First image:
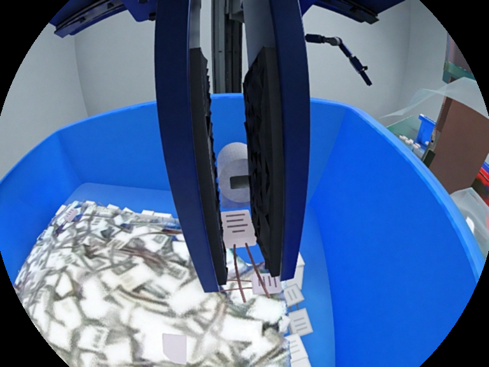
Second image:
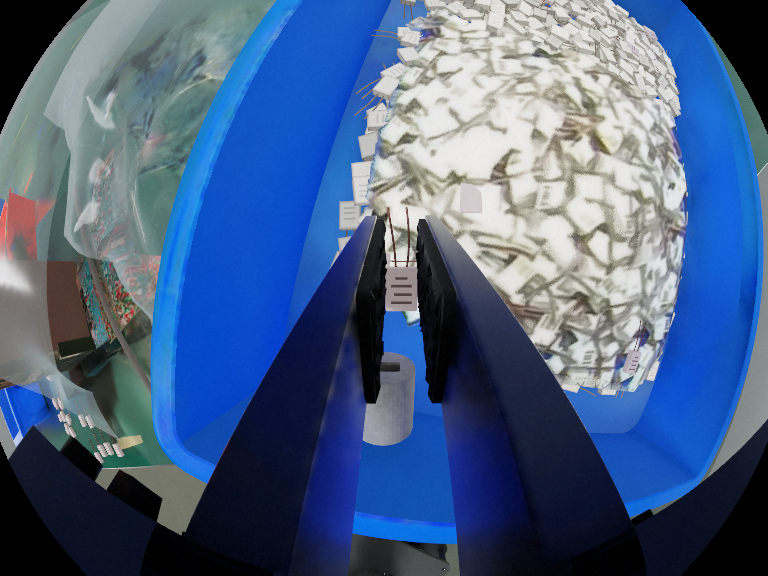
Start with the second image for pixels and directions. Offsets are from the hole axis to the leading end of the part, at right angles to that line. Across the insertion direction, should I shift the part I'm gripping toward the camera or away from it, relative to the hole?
I should shift it toward the camera.
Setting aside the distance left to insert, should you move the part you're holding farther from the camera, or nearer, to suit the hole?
Nearer
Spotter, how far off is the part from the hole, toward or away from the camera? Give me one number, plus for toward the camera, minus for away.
-2 mm
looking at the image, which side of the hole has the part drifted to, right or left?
right
